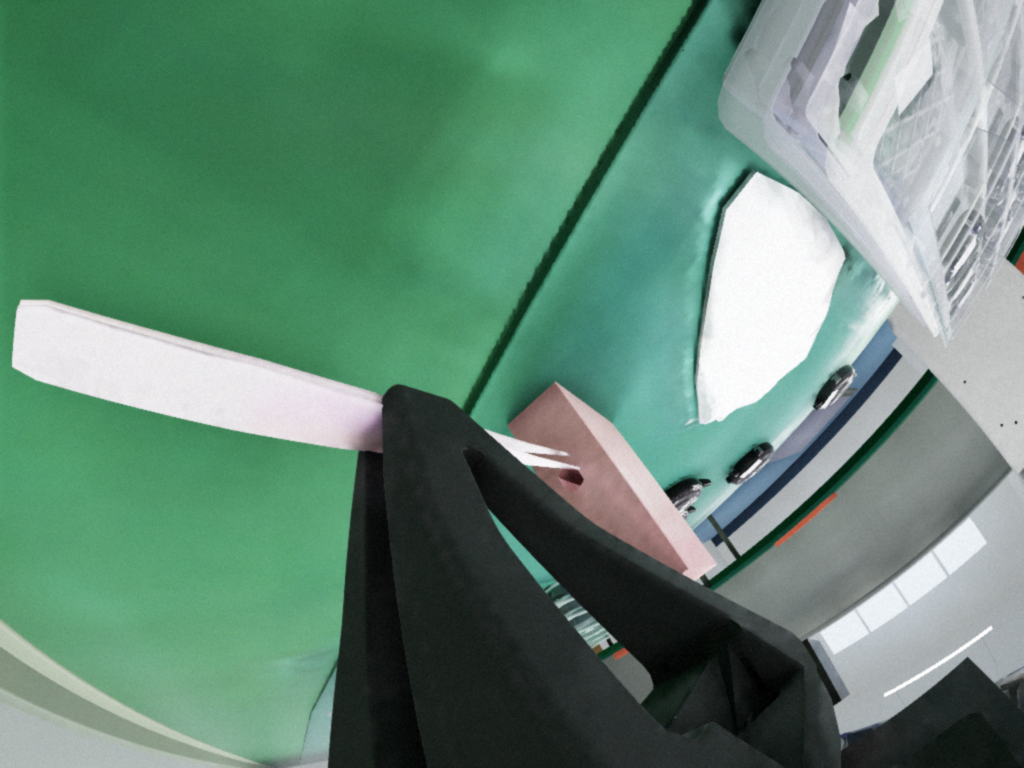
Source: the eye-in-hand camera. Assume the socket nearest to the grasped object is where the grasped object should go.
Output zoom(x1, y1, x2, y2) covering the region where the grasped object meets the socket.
zoom(500, 390, 610, 500)
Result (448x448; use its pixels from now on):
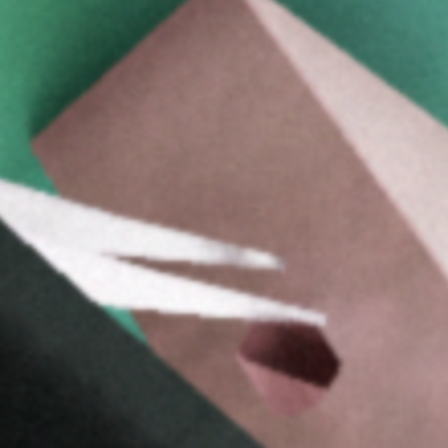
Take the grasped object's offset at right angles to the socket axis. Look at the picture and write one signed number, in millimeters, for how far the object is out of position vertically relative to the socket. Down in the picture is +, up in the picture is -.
-5 mm
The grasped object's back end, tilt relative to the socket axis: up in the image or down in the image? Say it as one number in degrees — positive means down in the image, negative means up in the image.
7.4
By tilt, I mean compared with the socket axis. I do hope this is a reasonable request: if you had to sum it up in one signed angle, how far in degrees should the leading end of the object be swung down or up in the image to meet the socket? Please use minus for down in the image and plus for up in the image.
-7.4°
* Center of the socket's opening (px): [288, 360]
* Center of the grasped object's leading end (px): [300, 291]
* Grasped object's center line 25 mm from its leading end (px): [88, 256]
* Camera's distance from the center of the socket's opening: 12.6 cm
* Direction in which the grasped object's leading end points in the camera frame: [0.59, 0.22, 0.78]
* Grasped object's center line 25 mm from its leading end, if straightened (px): [107, 202]
